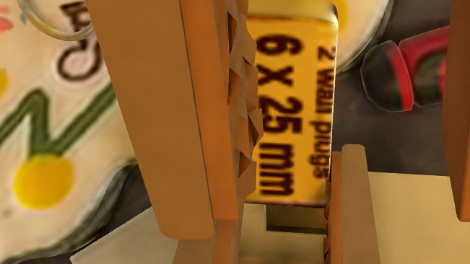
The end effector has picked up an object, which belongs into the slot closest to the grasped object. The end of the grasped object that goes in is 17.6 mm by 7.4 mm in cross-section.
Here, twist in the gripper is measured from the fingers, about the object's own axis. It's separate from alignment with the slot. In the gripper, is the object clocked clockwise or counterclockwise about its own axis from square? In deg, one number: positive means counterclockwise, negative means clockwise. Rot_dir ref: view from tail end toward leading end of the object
-1

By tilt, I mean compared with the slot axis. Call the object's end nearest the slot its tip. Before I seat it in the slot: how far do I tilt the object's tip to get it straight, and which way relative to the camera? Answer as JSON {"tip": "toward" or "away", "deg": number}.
{"tip": "away", "deg": 13}

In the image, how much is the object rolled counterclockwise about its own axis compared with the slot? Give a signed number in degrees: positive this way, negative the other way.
0

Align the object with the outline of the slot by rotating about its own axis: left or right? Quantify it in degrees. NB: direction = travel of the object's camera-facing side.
0°

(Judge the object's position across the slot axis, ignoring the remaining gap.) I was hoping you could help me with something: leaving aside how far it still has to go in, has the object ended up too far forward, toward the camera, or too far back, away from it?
forward

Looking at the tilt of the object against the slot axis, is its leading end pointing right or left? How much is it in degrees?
1° left

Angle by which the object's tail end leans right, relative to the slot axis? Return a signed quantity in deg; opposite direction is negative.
1

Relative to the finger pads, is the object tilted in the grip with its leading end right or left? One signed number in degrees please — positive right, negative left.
-1
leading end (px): (283, 195)
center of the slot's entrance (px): (308, 215)
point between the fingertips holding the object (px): (285, 166)
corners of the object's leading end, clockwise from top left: (242, 180), (328, 186), (327, 210), (237, 205)
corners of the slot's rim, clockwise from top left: (265, 195), (353, 201), (353, 236), (261, 230)
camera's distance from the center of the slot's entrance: 15.1 cm
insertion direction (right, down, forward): [-0.02, 0.72, 0.69]
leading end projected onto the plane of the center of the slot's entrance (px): (284, 222)
